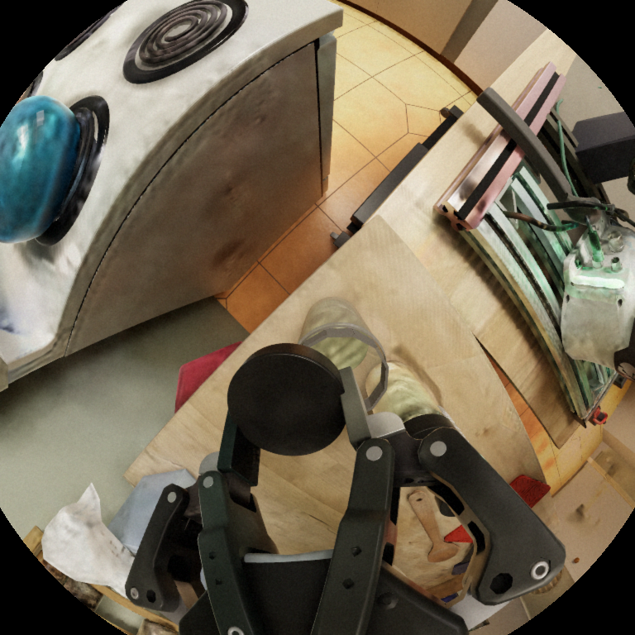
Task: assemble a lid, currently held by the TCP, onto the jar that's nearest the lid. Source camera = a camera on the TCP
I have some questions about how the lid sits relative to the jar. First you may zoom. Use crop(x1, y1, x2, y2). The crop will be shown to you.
crop(110, 220, 460, 570)
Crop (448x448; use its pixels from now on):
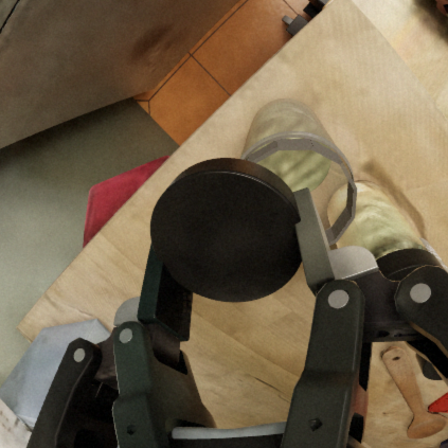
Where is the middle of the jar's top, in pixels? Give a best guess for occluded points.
(295, 206)
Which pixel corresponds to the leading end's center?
(230, 226)
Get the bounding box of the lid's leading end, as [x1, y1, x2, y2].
[161, 157, 302, 282]
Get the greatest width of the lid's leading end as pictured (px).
143
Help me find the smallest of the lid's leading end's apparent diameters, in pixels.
122
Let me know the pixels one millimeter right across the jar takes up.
2.9
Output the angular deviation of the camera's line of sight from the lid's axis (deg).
30
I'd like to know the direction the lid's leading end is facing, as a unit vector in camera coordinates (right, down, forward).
[0.04, -0.20, 0.98]
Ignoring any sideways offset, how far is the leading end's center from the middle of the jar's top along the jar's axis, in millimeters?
2.4 mm
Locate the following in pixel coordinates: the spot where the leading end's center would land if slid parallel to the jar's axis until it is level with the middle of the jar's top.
(231, 222)
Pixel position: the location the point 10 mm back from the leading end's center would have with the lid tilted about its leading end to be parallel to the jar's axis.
(226, 241)
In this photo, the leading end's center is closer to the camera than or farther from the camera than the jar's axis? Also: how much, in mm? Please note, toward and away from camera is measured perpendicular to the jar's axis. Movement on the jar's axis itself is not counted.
8.6 mm farther
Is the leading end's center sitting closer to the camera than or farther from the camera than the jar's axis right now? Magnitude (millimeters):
8.6 mm farther
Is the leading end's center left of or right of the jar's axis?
left
